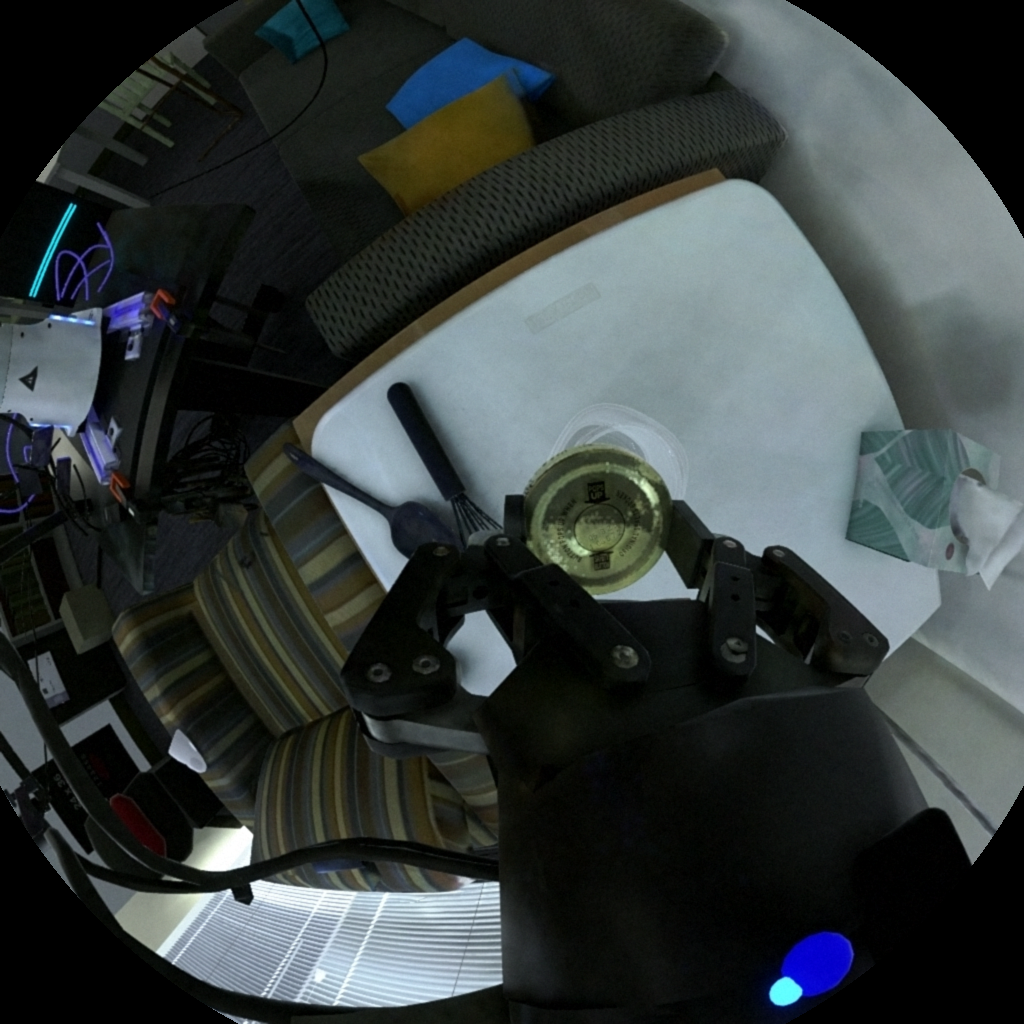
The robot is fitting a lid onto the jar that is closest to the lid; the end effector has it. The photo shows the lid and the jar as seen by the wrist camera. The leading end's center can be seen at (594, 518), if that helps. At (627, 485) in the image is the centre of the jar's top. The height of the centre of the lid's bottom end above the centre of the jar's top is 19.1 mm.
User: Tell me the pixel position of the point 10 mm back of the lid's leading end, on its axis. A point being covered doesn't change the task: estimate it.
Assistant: (598, 527)
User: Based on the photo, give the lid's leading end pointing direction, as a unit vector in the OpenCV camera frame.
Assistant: [-0.01, -0.37, 0.93]
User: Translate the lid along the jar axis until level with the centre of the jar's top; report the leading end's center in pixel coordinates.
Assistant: (591, 511)
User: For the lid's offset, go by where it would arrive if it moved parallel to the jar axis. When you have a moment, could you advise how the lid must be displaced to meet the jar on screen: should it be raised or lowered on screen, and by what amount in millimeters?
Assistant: Raised, 12.9 mm
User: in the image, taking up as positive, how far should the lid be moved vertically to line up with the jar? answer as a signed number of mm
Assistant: +12.9 mm
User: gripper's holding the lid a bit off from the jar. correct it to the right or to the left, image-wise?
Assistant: to the right
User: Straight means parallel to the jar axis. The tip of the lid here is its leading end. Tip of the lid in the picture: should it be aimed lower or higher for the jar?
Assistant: lower
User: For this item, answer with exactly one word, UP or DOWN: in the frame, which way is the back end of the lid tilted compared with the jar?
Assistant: DOWN
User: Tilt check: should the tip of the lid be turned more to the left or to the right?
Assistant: right
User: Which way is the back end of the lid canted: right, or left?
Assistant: It's canted right.
